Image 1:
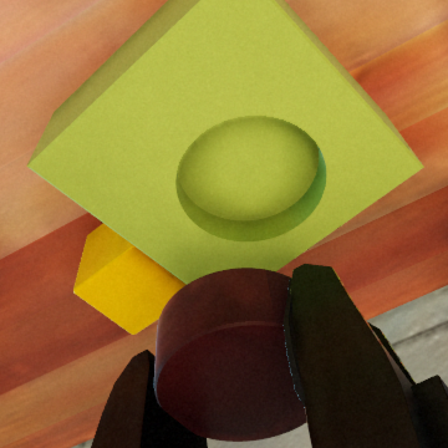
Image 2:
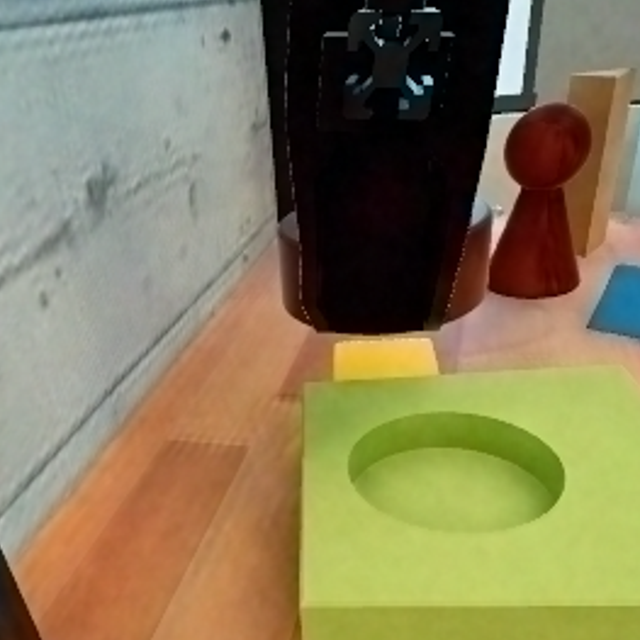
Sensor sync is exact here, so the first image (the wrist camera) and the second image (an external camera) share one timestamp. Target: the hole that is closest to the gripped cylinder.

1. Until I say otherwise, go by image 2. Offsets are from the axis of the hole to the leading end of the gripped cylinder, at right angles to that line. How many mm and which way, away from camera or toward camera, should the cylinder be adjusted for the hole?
17.1 mm toward the camera.
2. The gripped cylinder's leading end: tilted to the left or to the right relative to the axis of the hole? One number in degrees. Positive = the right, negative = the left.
0.6
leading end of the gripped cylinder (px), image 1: (239, 327)
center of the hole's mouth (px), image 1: (251, 182)
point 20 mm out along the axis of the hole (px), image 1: (260, 229)
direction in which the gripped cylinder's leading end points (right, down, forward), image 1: [-0.05, -0.47, 0.88]
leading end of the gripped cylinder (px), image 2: (381, 295)
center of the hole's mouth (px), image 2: (451, 465)
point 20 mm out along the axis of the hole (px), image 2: (458, 379)
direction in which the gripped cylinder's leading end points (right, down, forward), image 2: [0.14, 0.83, 0.54]
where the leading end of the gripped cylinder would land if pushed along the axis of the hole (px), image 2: (380, 419)
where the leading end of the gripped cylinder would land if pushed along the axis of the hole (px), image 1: (231, 245)
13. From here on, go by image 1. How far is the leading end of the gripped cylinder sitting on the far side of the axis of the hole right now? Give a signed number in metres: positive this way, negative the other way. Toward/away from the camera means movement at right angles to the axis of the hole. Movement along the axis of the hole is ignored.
0.0213
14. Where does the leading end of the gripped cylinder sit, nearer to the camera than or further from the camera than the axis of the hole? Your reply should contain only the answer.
further
